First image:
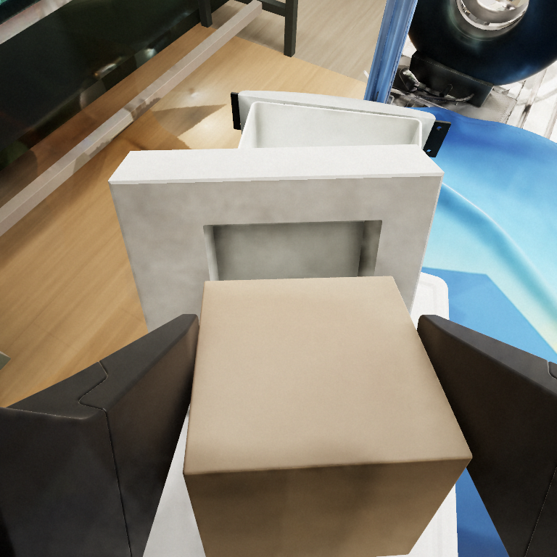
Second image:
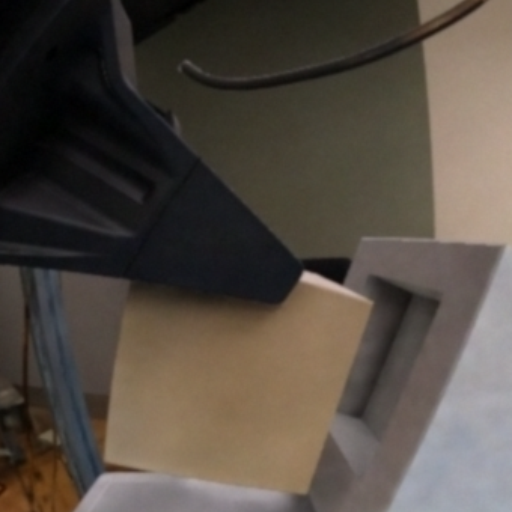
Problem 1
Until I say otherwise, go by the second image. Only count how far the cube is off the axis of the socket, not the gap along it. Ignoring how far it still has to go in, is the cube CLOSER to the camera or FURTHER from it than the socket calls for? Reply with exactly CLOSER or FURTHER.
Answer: FURTHER
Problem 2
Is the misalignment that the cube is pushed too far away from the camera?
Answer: Yes
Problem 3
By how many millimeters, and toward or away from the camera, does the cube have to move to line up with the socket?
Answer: 1.6 mm toward the camera.
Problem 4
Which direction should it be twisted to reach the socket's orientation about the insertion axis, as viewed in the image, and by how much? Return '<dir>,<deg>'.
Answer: counterclockwise,2
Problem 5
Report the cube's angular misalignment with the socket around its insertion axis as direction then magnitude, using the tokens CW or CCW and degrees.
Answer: CW 2
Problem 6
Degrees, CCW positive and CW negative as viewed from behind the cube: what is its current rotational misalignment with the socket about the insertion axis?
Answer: -2°
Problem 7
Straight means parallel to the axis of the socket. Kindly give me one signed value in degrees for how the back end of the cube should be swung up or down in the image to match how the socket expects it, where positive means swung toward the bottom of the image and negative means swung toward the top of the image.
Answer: -4°
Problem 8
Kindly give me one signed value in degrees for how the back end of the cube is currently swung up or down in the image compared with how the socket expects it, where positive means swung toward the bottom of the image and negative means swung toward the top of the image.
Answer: +4°
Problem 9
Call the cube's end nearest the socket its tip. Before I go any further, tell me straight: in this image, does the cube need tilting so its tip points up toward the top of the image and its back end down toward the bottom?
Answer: No
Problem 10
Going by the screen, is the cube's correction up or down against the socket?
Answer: The correction is up on the screen.
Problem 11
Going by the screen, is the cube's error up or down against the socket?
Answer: The error is down on the screen.
